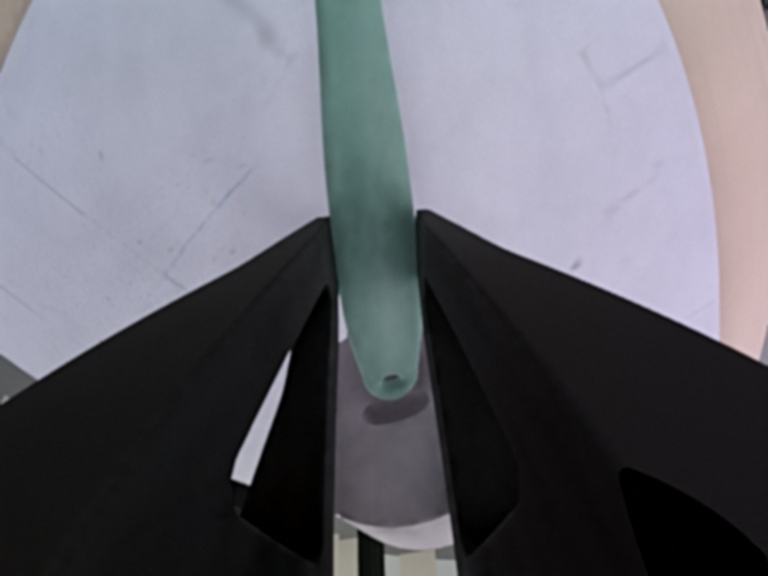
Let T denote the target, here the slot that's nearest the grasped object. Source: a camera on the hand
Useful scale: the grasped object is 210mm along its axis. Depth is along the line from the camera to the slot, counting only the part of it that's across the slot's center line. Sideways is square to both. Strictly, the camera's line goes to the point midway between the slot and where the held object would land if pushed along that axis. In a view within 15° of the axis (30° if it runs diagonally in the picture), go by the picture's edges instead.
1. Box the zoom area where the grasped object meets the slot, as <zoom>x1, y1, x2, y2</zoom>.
<zoom>240, 190, 540, 490</zoom>
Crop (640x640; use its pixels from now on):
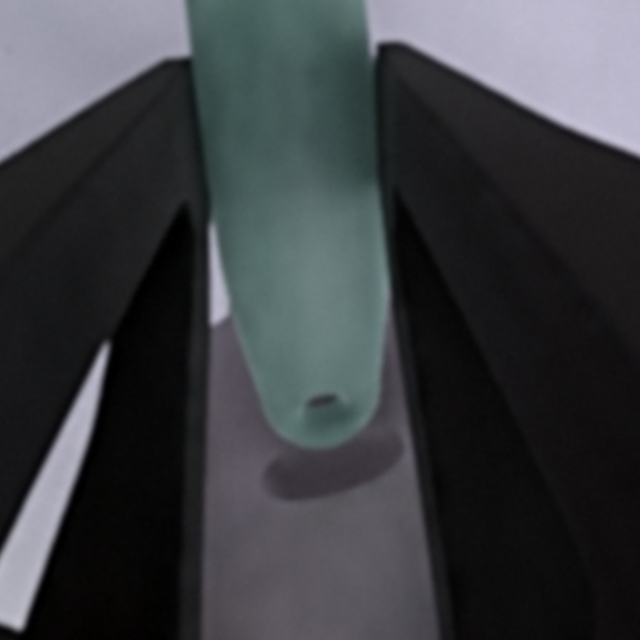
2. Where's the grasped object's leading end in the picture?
(326, 442)
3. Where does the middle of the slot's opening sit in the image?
(331, 464)
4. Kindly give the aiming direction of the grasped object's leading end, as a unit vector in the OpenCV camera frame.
[0.09, 0.85, 0.52]
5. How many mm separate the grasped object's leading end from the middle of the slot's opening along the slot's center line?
2 mm
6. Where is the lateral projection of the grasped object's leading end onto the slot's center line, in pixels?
(327, 456)
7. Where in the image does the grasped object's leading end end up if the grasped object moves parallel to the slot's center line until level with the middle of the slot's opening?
(330, 450)
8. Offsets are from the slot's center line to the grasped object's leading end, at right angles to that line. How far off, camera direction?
2 mm too far from the camera.
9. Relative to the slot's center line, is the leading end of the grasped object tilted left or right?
left
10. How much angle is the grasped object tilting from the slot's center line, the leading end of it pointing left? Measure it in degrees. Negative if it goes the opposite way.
13
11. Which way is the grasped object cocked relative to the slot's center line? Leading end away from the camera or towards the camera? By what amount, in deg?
7 degrees towards
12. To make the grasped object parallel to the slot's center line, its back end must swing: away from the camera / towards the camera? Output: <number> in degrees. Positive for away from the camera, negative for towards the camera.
-7
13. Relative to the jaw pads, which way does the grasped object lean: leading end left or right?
right
